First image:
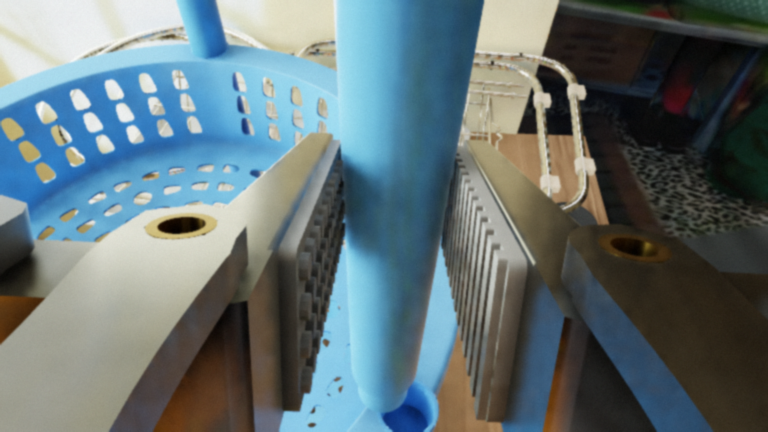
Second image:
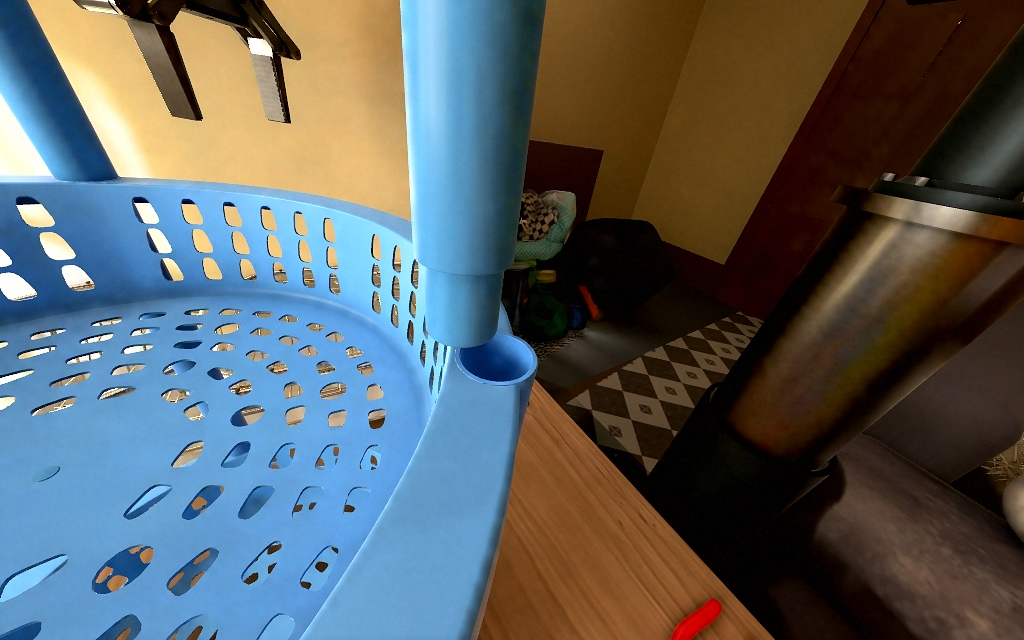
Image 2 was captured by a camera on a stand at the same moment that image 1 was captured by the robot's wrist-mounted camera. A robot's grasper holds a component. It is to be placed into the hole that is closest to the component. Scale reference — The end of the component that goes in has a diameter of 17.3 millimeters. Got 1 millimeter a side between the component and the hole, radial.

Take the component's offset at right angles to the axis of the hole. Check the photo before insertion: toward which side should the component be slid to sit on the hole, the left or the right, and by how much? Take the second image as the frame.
The right, 9 mm
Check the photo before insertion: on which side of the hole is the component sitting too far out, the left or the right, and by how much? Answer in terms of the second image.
The left, 9 mm
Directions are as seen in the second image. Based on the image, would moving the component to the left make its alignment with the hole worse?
Yes
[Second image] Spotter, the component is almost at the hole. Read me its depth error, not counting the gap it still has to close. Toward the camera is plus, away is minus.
+2 mm
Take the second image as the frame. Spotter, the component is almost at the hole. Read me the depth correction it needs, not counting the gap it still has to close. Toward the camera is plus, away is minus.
-2 mm
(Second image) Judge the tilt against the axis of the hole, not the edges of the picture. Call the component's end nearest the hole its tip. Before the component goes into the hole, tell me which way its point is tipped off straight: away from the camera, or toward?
Toward
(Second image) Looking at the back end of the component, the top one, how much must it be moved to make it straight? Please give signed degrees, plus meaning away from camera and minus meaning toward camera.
-3°
